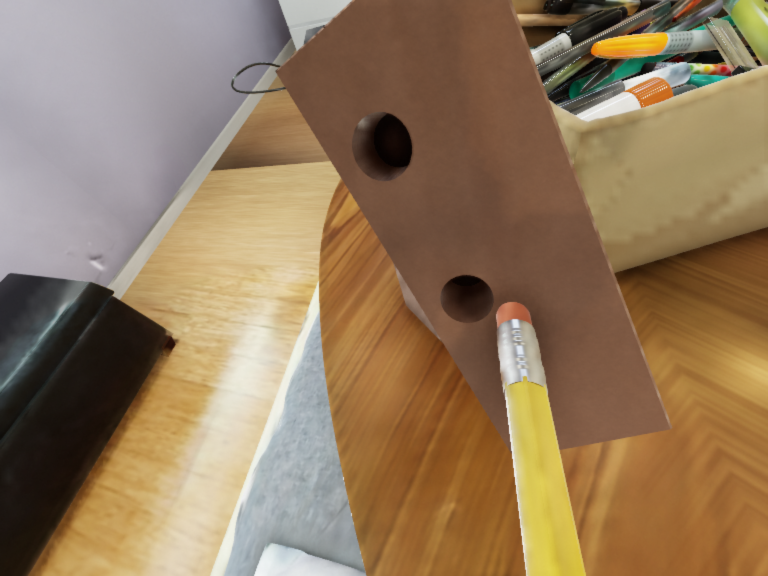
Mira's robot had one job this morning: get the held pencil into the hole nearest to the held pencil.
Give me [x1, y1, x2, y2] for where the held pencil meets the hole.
[380, 230, 620, 470]
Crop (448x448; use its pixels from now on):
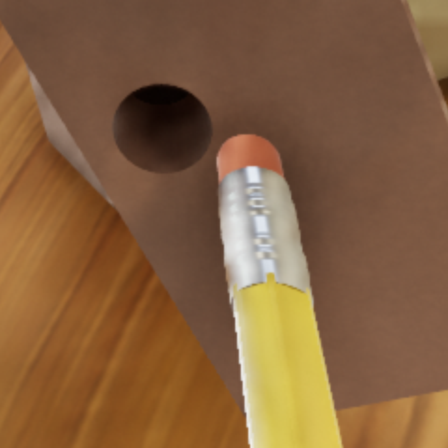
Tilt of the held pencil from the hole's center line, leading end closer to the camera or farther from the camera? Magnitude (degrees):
17° closer
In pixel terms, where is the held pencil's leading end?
x=246, y=151
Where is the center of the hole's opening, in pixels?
x=161, y=130
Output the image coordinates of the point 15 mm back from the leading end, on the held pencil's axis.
x=264, y=267
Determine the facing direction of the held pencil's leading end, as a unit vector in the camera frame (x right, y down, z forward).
[0.15, -0.70, 0.70]
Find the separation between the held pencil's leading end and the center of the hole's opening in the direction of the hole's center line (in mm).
8.9
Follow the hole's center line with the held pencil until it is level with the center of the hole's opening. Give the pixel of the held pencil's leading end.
x=237, y=115
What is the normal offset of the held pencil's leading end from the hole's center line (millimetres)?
9.5
